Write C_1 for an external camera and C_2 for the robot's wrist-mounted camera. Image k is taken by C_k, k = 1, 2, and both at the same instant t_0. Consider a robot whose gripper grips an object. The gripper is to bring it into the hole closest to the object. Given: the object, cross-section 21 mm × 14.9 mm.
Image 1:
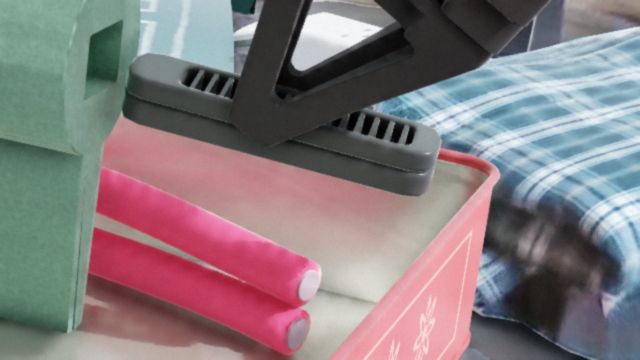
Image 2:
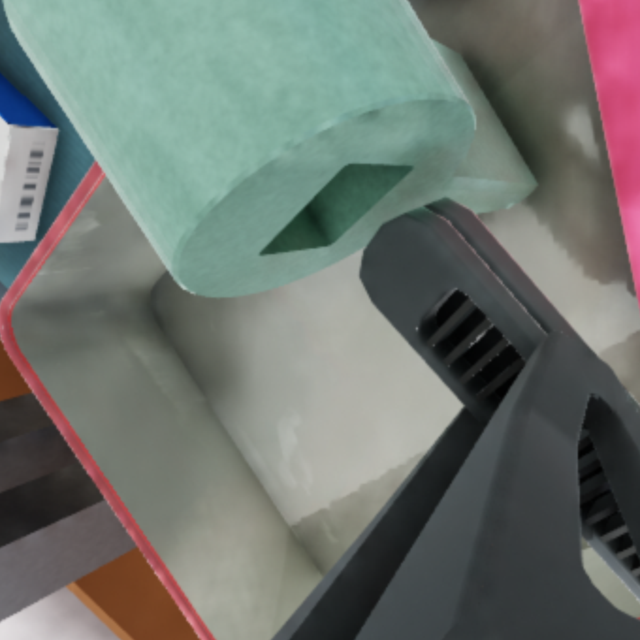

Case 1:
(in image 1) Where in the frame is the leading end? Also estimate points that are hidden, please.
(127, 82)
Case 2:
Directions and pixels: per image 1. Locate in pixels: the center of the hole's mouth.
(103, 59)
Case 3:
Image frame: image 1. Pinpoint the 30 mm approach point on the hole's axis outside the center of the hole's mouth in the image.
(200, 79)
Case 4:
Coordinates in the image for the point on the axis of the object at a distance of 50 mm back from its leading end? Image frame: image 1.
(291, 126)
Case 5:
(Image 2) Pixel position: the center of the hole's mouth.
(337, 210)
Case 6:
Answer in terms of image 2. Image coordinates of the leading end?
(395, 227)
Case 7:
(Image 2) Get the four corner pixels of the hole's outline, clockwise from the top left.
(347, 163), (416, 165), (330, 246), (255, 256)
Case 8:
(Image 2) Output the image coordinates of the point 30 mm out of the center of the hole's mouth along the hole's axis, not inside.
(429, 356)
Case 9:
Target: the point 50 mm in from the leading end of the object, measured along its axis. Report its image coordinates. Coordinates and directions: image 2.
(574, 430)
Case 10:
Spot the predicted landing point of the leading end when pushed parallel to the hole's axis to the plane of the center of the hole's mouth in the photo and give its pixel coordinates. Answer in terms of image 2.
(375, 195)
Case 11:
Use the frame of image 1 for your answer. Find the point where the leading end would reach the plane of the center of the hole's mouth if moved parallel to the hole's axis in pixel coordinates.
(106, 78)
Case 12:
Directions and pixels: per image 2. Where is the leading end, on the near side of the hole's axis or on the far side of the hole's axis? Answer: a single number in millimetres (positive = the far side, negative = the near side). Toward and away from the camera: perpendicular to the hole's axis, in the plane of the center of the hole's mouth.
+3.4
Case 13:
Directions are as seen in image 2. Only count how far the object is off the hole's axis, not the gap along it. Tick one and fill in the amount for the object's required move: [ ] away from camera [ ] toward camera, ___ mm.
Toward camera, 3.4 mm
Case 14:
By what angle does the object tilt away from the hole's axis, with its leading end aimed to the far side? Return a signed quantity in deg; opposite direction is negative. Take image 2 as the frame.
0
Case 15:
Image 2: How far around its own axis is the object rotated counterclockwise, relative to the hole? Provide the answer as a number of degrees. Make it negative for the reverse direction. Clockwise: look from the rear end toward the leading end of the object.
+8
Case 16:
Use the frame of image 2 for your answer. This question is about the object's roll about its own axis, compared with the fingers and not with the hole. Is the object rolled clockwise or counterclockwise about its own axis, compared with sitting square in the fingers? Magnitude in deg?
counterclockwise, 4 deg
